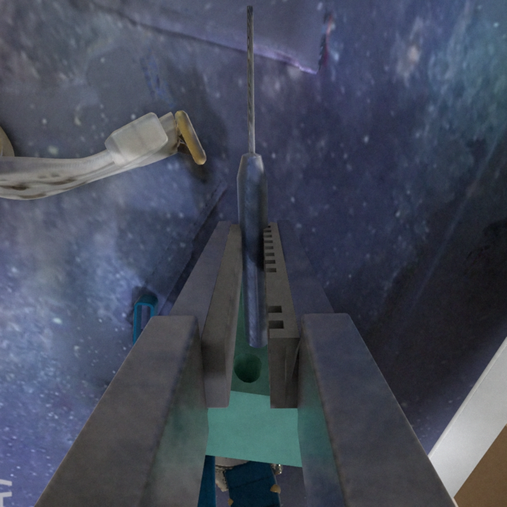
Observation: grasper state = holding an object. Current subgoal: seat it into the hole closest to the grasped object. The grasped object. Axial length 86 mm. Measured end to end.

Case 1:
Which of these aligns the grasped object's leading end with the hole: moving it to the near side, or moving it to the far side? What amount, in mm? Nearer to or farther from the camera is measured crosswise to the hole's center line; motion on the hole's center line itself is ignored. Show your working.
Leading end at [257, 337], hole at [247, 367]
Gap along the axis ≈ 7.8 mm
Pushed straight in, it lands at [253, 357]
Its miss has a component of 11.1 px to the far side
Scale that way ≈ 2.12 px/mm
Offset = 11.1 / 2.12 = 5.2 mm
Answer: 5.2 mm to the near side

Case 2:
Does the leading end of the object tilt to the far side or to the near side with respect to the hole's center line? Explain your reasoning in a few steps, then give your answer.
If it were straight, the object would be seen about 55° from end-on
It's seen about 54° from end-on
Its rear end leans 55 - 54 = 1° to the near side, so its leading end points to the far side
Answer: far side

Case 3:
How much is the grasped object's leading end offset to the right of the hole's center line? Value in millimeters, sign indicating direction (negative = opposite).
1.1

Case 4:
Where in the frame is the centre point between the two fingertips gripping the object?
[254, 242]

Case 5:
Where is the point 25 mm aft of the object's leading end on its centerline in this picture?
[255, 263]

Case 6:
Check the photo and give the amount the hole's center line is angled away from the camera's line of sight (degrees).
50

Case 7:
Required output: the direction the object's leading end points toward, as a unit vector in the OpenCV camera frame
[0.03, 0.93, 0.37]

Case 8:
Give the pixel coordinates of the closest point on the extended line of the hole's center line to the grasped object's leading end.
[252, 346]
